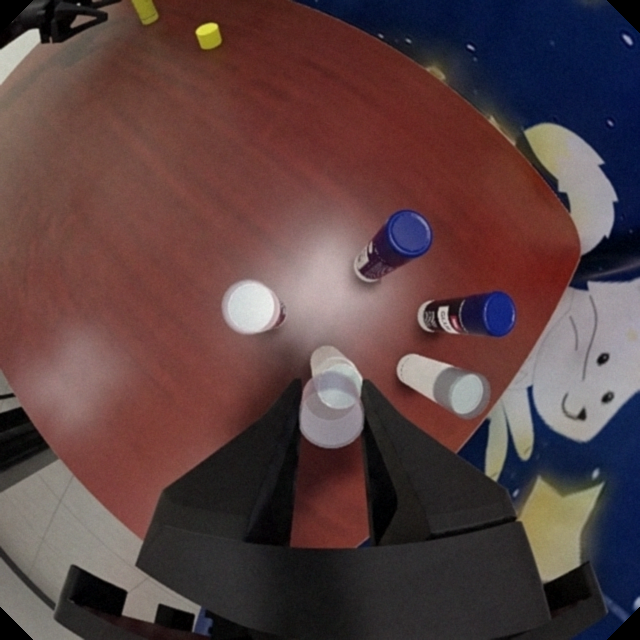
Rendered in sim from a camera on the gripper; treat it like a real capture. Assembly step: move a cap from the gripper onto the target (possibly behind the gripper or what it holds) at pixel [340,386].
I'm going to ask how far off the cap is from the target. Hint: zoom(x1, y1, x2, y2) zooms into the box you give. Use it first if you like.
zoom(290, 330, 420, 460)
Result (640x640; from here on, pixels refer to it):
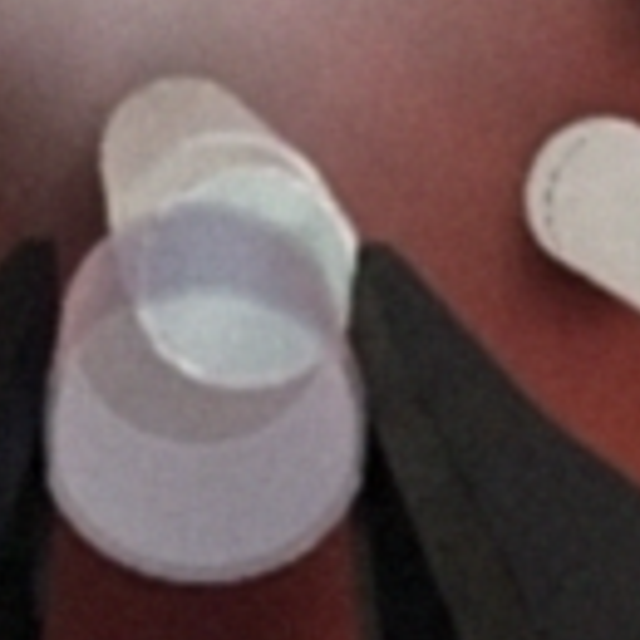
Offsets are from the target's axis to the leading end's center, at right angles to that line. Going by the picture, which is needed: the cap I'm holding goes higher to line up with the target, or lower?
higher
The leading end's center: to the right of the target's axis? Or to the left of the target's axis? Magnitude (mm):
Left, 5.4 mm
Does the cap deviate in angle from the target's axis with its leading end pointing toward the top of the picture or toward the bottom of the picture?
Up
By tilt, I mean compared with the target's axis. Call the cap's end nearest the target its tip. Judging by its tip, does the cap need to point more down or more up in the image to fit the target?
down
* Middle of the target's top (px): [248, 280]
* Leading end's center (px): [200, 331]
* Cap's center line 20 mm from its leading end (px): [204, 419]
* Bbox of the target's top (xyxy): [134, 167, 361, 388]
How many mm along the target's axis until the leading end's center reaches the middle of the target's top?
Hard to tell when looking along the axis: probably 1 to 17 mm. A look from the side would help.
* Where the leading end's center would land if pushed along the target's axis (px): [192, 310]
